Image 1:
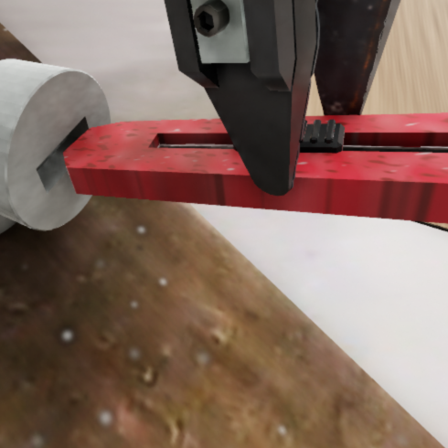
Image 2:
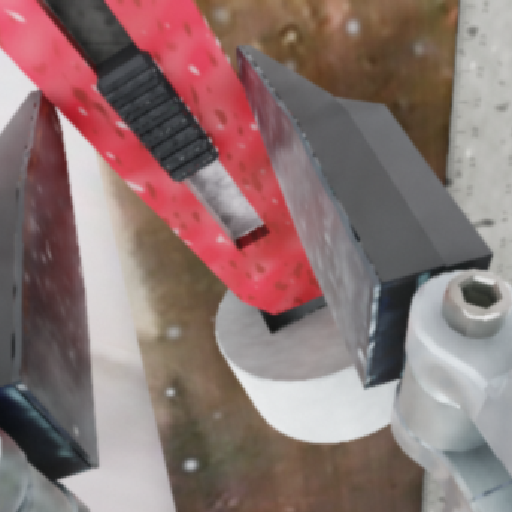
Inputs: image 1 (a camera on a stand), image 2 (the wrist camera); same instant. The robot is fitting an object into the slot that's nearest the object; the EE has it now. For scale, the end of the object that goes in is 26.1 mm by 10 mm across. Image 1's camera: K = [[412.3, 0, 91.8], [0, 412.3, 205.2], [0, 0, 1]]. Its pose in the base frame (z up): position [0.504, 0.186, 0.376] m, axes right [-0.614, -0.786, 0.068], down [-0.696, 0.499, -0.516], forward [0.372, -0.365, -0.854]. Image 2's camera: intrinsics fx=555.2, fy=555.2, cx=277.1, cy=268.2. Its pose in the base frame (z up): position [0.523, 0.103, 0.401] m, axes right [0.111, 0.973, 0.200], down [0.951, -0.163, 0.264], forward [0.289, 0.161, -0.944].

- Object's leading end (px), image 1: (75, 156)
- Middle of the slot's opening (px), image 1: (66, 154)
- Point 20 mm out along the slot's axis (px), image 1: (116, 169)
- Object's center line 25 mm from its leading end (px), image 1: (143, 159)
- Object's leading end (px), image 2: (306, 286)
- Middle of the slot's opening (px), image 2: (310, 296)
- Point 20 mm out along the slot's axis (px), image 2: (286, 240)
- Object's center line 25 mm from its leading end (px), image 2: (265, 229)
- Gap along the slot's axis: 4 mm
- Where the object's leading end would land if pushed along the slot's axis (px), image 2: (311, 296)
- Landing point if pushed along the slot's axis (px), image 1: (66, 154)
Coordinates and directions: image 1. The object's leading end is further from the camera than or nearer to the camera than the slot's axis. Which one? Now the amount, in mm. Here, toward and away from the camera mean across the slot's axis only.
0 mm
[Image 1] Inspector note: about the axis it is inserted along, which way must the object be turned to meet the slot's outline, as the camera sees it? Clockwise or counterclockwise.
counterclockwise
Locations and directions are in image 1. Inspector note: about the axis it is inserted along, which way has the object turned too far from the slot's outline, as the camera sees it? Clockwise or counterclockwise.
clockwise
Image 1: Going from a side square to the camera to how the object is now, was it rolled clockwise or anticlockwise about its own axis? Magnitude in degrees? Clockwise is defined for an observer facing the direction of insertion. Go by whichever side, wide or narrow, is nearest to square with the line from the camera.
Anticlockwise, 35°
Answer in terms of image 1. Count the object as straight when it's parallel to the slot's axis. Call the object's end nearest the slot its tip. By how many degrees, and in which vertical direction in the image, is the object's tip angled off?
12° down
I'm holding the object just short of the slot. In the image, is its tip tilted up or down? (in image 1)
Down
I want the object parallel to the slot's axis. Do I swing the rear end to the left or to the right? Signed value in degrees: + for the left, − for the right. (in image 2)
-8
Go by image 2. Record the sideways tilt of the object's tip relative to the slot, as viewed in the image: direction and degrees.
Right, 8°
